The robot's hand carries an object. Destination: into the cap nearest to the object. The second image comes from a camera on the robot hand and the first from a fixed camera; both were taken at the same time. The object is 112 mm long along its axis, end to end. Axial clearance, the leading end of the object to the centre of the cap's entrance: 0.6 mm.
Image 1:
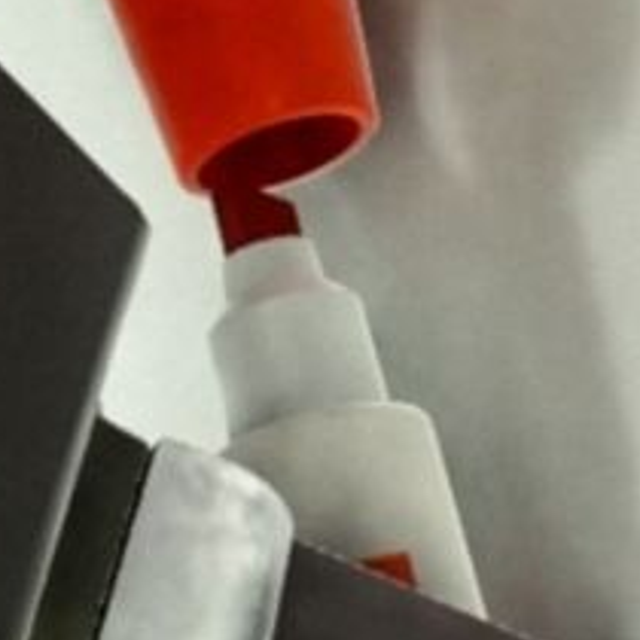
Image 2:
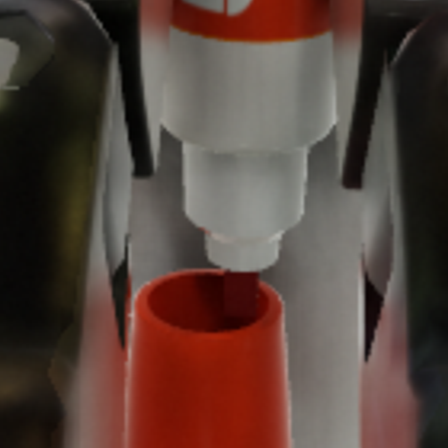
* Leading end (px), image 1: [236, 185]
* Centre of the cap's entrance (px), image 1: [278, 154]
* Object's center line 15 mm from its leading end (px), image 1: [285, 377]
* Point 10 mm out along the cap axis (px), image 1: [315, 282]
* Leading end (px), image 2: [240, 307]
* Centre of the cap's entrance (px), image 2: [208, 301]
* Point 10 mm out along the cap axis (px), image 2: [209, 213]
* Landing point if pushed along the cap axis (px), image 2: [240, 313]
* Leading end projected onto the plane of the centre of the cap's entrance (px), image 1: [234, 177]
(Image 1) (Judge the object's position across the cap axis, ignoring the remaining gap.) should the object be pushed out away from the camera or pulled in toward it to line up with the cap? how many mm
pulled in toward the camera, 2 mm
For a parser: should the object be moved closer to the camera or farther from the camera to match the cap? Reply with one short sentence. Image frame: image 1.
It should be moved closer to the camera.
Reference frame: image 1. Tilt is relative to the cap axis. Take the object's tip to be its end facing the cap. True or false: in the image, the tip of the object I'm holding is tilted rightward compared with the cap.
True
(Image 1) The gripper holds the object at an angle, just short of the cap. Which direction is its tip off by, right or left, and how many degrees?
Right, 2 degrees
